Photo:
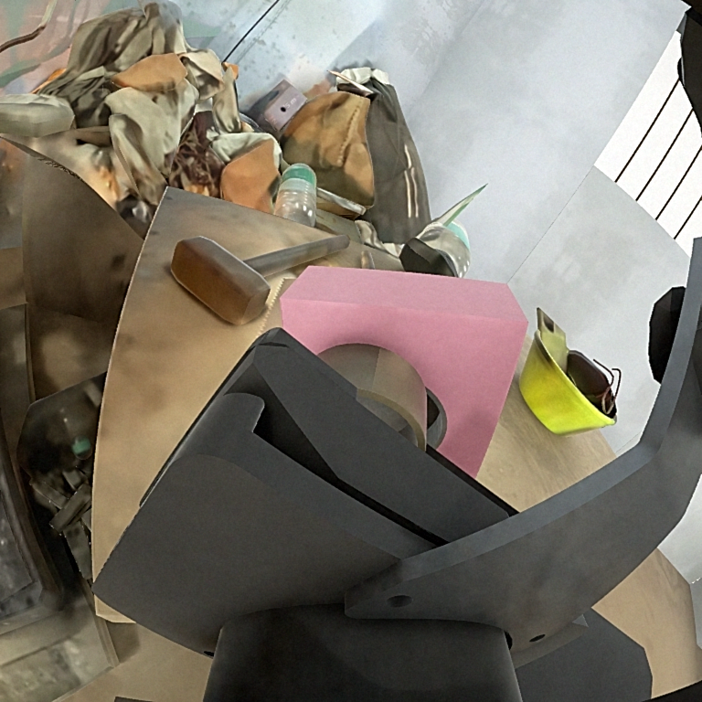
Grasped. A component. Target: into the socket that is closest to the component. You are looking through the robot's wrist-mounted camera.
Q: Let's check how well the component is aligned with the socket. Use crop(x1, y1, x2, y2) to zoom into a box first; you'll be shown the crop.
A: crop(200, 270, 520, 590)
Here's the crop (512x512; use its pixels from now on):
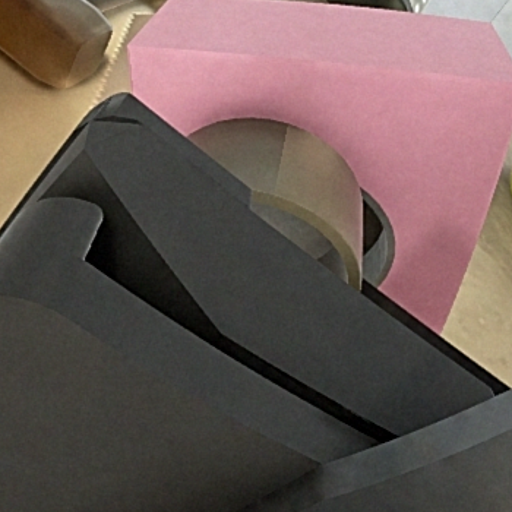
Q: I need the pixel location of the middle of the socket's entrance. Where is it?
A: [288, 248]
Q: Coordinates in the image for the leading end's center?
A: [259, 204]
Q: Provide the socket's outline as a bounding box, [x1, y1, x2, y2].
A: [193, 169, 387, 311]
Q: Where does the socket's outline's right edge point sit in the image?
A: [383, 266]
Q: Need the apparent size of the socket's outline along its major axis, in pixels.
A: 196 px
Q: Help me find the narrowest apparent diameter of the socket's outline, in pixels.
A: 140 px
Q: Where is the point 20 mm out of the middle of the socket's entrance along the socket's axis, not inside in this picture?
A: [279, 299]
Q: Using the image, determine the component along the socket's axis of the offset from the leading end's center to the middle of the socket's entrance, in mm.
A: 2.7 mm
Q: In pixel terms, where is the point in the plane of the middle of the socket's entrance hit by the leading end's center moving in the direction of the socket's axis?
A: [260, 198]
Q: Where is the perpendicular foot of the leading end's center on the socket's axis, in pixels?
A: [287, 255]
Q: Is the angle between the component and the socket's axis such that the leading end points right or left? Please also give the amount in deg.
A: left, 1°
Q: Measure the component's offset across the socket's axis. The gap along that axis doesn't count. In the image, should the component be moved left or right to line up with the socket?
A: Right
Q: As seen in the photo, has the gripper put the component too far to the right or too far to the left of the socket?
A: It has put it too far to the left.
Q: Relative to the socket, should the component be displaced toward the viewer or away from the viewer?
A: Away from the viewer
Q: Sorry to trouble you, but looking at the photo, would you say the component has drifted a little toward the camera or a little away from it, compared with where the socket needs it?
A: toward
